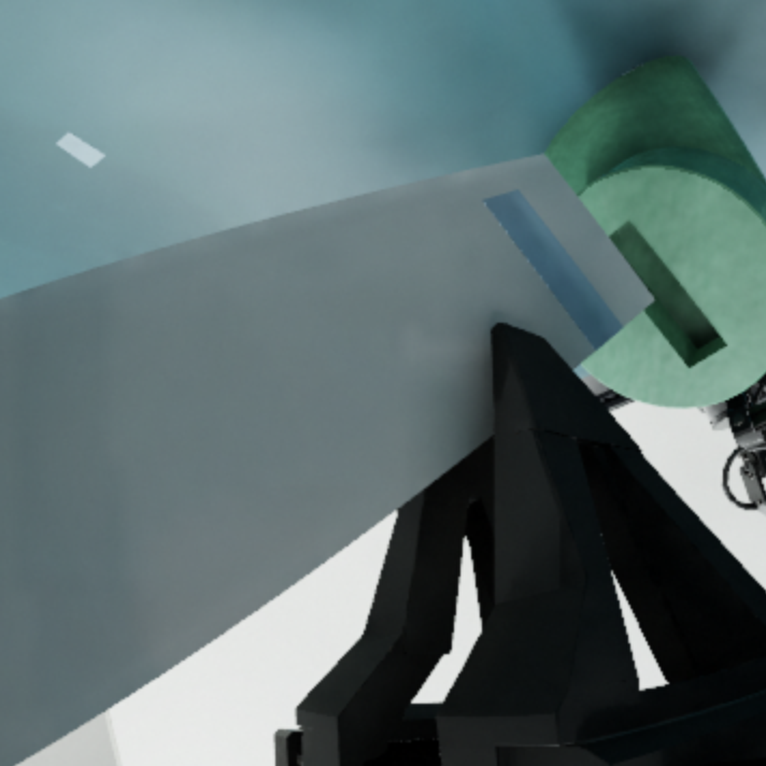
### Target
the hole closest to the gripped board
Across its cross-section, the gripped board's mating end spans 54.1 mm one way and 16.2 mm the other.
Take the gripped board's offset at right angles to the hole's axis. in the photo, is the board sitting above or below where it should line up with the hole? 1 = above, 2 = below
1
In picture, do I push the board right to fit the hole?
Yes
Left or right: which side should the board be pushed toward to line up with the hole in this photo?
right
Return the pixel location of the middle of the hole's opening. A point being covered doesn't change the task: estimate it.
(661, 296)
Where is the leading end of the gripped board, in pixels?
(581, 240)
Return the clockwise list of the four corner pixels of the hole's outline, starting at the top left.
(593, 248), (629, 219), (727, 345), (688, 368)
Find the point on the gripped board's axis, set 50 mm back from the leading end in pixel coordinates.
(485, 287)
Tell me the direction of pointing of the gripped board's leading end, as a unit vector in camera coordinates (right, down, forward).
[0.59, -0.28, 0.76]
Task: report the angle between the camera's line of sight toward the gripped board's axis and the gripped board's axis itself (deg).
30°
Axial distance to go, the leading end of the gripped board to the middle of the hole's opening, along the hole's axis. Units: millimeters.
32.2 mm
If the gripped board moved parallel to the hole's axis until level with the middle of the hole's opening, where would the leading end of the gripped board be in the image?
(615, 211)
